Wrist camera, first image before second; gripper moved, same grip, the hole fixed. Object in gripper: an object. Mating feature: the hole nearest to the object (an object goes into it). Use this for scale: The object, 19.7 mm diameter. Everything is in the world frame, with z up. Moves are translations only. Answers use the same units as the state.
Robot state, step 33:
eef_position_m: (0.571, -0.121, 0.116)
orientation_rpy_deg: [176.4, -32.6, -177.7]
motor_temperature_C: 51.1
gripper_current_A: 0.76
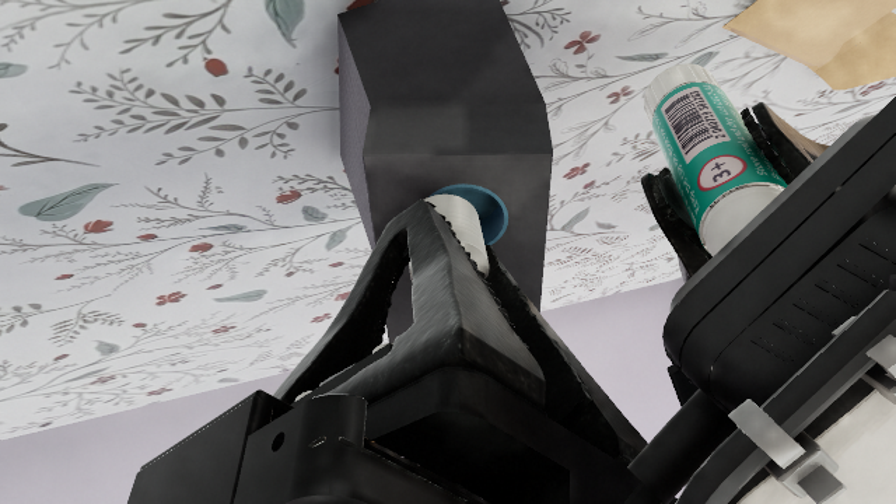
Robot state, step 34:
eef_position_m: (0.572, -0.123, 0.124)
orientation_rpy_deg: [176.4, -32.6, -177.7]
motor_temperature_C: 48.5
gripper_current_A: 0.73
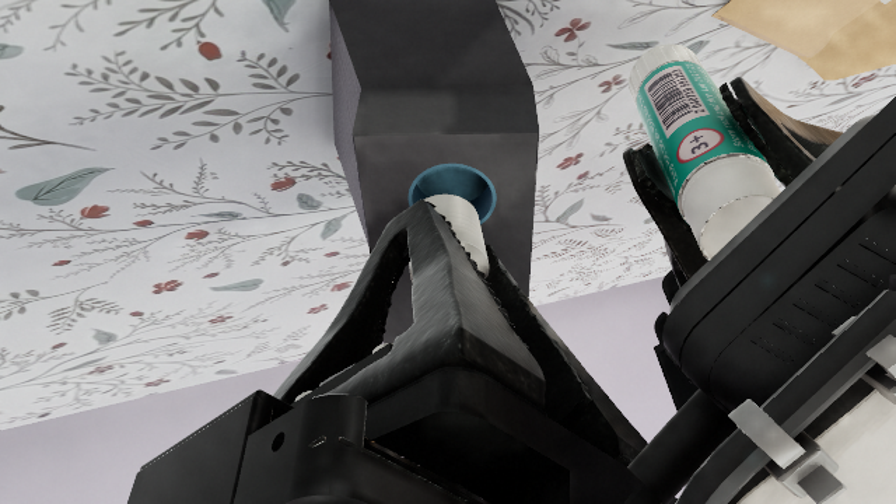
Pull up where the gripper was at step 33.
(0.571, -0.121, 0.116)

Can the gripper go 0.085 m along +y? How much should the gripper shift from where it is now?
(0.000, 0.085, 0.000)
